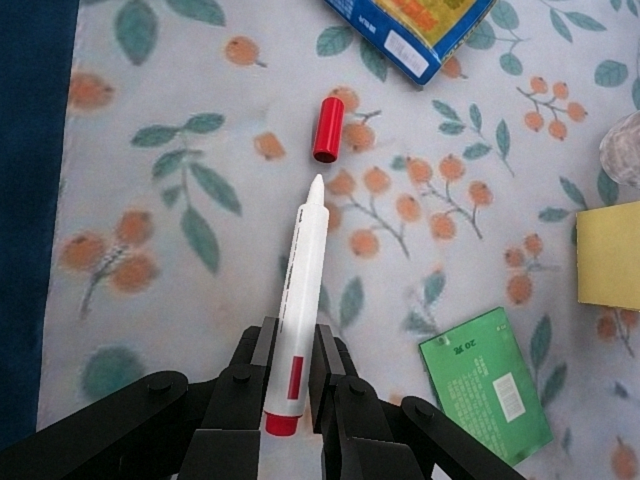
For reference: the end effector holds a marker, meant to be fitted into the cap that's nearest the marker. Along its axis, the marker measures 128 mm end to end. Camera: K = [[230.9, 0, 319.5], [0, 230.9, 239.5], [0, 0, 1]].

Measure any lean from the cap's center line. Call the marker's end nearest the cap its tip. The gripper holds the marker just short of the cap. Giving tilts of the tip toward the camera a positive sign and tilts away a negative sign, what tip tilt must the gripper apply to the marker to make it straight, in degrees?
+15°
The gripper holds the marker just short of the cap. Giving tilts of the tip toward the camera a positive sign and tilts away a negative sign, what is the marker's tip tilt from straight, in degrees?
-15°
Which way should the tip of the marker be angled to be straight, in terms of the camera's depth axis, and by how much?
Toward the camera, 15°
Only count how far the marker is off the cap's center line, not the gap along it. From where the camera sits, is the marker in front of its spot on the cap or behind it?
in front
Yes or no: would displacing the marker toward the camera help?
No
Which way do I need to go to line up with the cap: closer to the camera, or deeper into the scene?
Deeper into the scene.
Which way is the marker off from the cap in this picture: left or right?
left
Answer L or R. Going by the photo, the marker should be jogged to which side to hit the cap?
R
